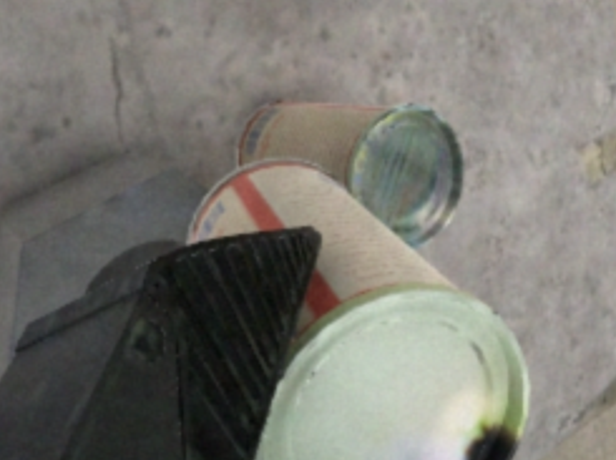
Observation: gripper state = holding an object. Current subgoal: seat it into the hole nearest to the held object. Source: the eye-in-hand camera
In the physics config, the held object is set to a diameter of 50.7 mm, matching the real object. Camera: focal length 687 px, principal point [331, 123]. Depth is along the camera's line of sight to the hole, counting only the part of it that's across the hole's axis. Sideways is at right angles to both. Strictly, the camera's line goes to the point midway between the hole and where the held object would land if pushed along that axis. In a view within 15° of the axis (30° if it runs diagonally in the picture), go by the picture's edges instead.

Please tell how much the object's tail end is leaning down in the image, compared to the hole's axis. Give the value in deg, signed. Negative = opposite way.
16

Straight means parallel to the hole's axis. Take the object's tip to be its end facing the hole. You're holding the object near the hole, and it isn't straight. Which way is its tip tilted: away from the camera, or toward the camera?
away
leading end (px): [275, 242]
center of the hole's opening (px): [157, 319]
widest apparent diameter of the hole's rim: 173 px
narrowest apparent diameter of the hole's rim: 144 px
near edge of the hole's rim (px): [89, 283]
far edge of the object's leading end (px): [338, 286]
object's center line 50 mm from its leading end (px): [330, 324]
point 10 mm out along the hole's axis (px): [168, 328]
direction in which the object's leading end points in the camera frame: [-0.32, -0.20, 0.93]
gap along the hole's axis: 44.0 mm
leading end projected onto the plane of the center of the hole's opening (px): [212, 217]
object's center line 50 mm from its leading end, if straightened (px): [382, 284]
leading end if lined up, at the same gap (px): [212, 365]
